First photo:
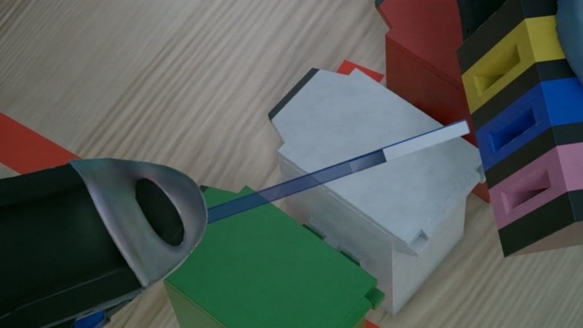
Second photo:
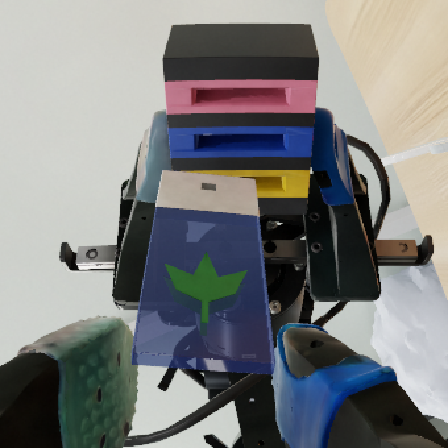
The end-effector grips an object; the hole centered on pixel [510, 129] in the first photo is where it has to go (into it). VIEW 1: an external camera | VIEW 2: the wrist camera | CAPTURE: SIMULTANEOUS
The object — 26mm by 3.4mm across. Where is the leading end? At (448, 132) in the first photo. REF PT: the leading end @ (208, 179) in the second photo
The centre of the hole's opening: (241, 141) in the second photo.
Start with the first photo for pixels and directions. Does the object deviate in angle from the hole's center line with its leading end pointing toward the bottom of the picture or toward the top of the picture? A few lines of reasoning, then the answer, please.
Leading end at (448, 132)
50 mm back along its center line: (258, 198)
If it were straight, that would be at (249, 160)
The difference has a component of 38.9 px toward the bottom of the picture
At about 4.32 px/mm, that's 38.9 / 4.32 = 9.0 mm
Its tail end leans asin(9.0 / 50) = 10° that way, so its leading end points toward the top of the picture
So: up

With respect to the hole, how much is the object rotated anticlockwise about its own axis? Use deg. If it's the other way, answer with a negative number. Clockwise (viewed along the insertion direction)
-8

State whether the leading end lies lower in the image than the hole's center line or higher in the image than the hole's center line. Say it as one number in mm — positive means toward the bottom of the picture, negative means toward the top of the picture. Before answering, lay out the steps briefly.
Leading end at (448, 132), hole at (510, 129)
Gap along the axis ≈ 20.6 mm
Pushed straight in, it lands at (525, 122)
Its miss has a component of 5.4 px toward the top of the picture
Scale that way ≈ 4.02 px/mm
Offset = 5.4 / 4.02 = 1.3 mm
So: -1.3

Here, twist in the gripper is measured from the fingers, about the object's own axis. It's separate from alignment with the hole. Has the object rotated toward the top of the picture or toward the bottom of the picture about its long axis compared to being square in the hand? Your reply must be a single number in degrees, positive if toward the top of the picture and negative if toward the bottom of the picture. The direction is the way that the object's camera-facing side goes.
-8

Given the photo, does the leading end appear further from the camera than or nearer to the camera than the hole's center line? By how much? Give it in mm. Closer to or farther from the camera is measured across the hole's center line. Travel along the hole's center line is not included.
8.9 mm nearer

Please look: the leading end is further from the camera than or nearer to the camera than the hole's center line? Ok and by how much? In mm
8.9 mm nearer
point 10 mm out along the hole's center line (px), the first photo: (474, 134)
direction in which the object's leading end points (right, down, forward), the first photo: [0.91, -0.31, 0.28]
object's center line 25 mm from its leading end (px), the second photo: (206, 222)
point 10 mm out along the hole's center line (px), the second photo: (240, 159)
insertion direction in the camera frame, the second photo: [-0.04, -0.76, 0.64]
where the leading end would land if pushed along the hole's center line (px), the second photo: (211, 140)

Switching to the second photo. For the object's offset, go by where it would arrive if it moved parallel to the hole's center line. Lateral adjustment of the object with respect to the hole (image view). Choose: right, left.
Right

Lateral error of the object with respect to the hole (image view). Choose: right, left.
Left

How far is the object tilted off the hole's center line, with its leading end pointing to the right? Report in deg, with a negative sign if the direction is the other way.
-1

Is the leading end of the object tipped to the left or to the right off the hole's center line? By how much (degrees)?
1° left
